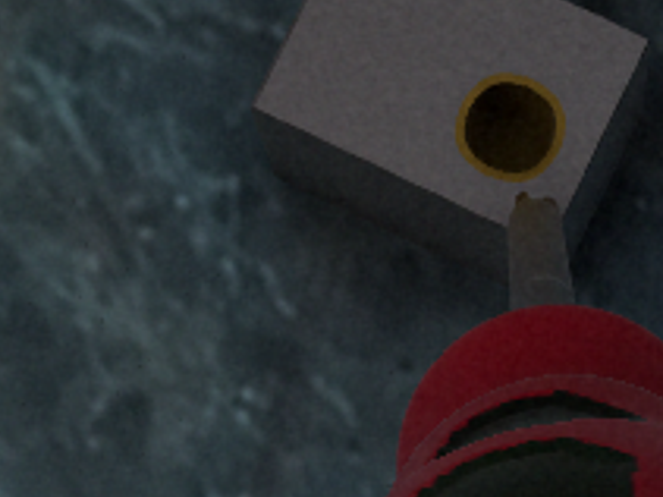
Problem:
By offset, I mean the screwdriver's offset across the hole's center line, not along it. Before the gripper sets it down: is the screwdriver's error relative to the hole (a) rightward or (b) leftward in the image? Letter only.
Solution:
a

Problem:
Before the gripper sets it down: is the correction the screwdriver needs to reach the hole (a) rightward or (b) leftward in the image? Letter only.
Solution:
b

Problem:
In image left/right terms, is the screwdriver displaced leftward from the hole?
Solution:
No

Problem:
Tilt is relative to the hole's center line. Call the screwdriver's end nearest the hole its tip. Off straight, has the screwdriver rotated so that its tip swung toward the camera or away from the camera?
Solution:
Away from the camera

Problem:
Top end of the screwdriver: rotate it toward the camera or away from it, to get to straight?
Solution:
Away

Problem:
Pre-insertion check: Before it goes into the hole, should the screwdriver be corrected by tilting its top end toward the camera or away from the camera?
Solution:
Its top end should be tilted 23° away from the camera.

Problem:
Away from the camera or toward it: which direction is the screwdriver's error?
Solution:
Toward the camera.

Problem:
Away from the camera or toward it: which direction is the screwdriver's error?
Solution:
Toward the camera.
